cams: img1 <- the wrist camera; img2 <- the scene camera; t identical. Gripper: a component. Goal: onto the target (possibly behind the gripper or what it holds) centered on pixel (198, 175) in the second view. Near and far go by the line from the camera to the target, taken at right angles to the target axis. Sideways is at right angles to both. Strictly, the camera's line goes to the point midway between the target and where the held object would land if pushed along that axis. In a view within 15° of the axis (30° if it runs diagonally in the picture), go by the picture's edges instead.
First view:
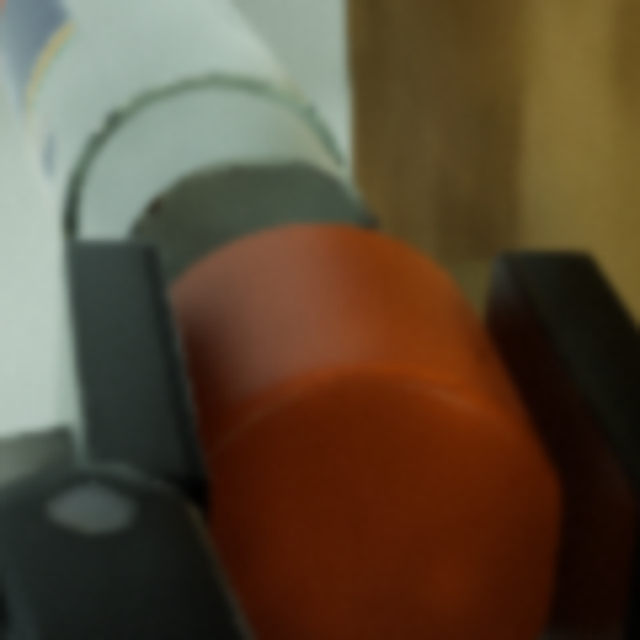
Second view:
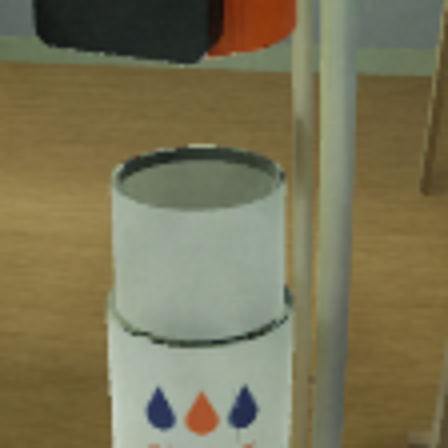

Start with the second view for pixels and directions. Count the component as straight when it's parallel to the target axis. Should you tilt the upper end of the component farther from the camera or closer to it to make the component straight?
farther
